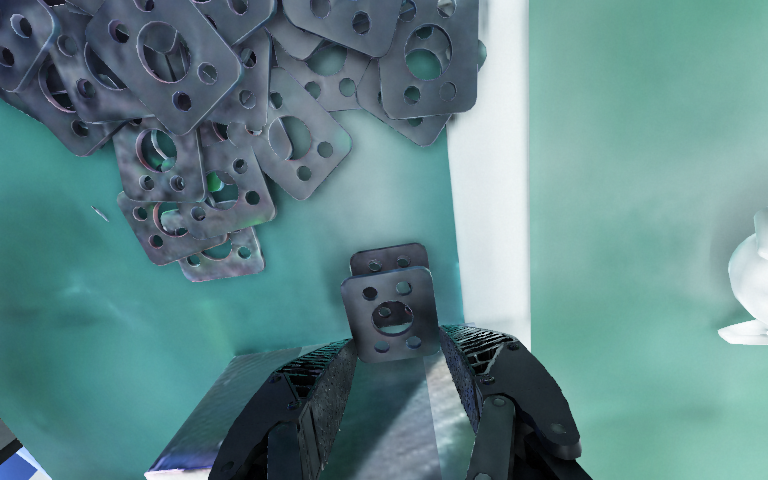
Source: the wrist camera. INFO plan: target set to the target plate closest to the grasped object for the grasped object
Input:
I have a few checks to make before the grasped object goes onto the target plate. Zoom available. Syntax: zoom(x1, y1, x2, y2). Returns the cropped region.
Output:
zoom(290, 200, 480, 390)
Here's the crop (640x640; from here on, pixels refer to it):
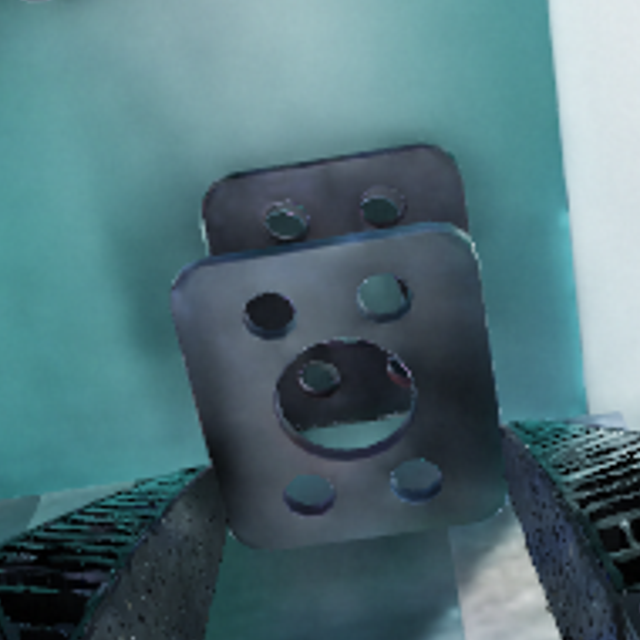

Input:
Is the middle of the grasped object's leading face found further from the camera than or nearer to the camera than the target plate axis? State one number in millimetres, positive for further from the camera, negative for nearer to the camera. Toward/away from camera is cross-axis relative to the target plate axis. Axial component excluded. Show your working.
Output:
Leading end at (345, 391), target plate at (349, 297)
Gap along the axis ≈ 27.9 mm
Pushed straight on, it lands at (344, 311)
Its miss has a component of 13.5 px further from the camera
Scale that way ≈ 4.37 px/mm
Offset = 13.5 / 4.37 = 3.1 mm
Answer: +3.1

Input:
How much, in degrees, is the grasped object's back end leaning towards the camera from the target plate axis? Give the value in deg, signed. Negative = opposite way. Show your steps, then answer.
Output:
Leading end at (345, 391)
10 mm back along its center line: (346, 427)
If it were straight, that would be at (345, 427)
The difference has a component of 0.4 px nearer to the camera
At about 5.16 px/mm, that's 0.4 / 5.16 = 0.1 mm
Its back end leans asin(0.1 / 10) = 1° that way, so its leading end points further from the camera
Answer: +1

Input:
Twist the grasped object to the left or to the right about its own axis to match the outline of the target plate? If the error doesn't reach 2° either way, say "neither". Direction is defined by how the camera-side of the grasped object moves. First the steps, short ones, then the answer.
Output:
Across its leading end, its midline runs from (201, 413) to (492, 370)
Matched to the target plate, that would run from (200, 412) to (493, 370)
So it's rolled about 0°
Answer: neither

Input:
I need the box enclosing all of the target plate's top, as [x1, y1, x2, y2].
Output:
[191, 140, 495, 436]

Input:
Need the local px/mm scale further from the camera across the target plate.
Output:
4.4

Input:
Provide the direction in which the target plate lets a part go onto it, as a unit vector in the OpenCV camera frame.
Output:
[0.02, -0.32, 0.95]

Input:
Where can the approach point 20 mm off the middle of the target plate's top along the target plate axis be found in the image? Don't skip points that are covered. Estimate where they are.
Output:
(350, 351)

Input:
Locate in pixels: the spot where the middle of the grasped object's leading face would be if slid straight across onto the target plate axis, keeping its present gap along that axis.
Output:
(351, 376)
